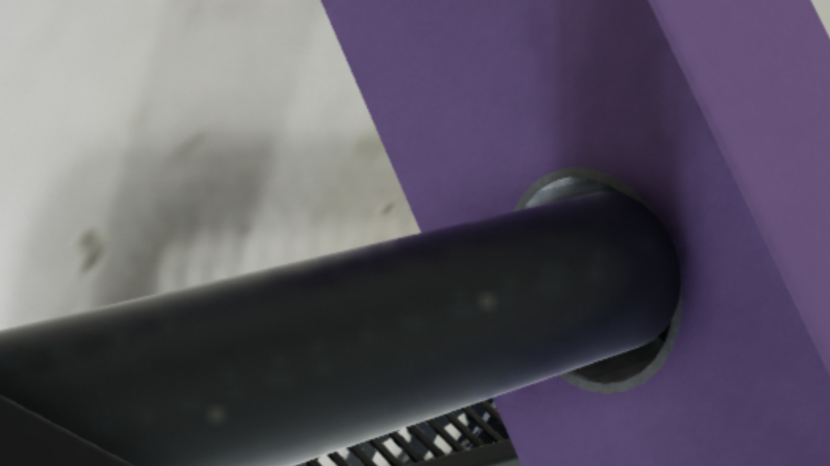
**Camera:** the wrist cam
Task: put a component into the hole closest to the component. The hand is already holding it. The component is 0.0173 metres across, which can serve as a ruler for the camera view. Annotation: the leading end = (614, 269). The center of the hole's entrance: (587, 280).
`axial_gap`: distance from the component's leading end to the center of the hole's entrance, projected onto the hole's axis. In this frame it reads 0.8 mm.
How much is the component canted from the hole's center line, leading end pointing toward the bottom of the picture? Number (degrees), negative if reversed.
0
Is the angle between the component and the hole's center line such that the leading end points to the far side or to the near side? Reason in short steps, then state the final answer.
If it were straight, the component would be seen about 41° from end-on
It's seen about 38° from end-on
Its tail end leans 41 - 38 = 3° to the near side, so its leading end points to the far side
So: far side
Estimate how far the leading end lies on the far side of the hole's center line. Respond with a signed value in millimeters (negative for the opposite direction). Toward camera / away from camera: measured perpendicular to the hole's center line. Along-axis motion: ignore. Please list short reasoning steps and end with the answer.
Leading end at (614, 269), hole at (587, 280)
Gap along the axis ≈ 0.8 mm
Pushed straight in, it lands at (619, 268)
Its miss has a component of 34.0 px to the near side
Scale that way ≈ 6.89 px/mm
Offset = 34.0 / 6.89 = 4.9 mm
So: -4.9
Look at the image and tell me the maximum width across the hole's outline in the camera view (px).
211 px
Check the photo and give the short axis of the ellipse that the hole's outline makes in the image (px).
157 px
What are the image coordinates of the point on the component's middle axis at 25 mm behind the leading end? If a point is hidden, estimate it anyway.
(461, 313)
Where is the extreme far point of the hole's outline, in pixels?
(515, 302)
